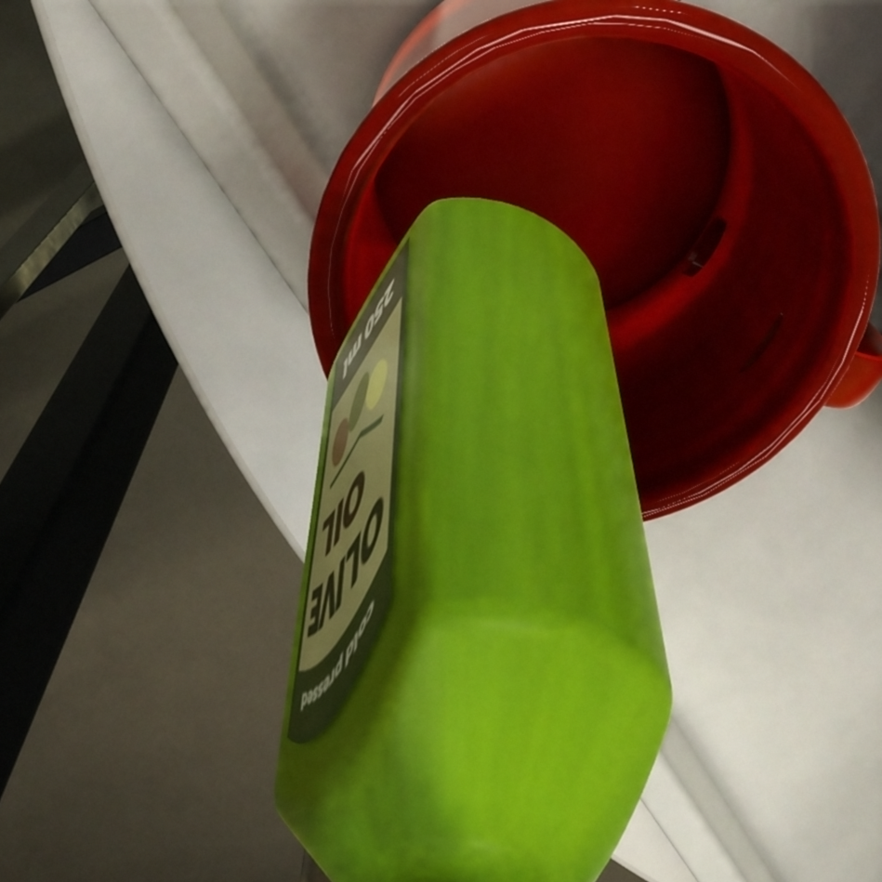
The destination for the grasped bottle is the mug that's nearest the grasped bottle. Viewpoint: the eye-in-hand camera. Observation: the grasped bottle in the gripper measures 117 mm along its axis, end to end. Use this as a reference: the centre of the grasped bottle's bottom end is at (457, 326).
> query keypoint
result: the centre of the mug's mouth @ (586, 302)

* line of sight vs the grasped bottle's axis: 33°
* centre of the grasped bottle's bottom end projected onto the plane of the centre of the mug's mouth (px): (456, 291)
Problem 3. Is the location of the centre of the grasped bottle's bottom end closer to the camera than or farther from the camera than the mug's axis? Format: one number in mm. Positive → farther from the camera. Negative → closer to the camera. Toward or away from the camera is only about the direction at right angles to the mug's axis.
-6.0
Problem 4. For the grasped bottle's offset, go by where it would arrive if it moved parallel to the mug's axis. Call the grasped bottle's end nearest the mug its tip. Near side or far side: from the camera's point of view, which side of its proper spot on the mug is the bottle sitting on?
Near side
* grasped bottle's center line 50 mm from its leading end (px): (460, 564)
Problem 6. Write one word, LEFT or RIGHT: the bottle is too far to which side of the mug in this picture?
LEFT
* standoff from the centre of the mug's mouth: 13.1 mm
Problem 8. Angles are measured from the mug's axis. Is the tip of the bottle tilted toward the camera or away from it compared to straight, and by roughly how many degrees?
Toward the camera, 8°
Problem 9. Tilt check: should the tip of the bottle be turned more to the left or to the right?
left
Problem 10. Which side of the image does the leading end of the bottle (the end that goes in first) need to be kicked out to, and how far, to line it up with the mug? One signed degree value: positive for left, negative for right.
2°
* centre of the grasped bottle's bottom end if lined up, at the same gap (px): (596, 337)
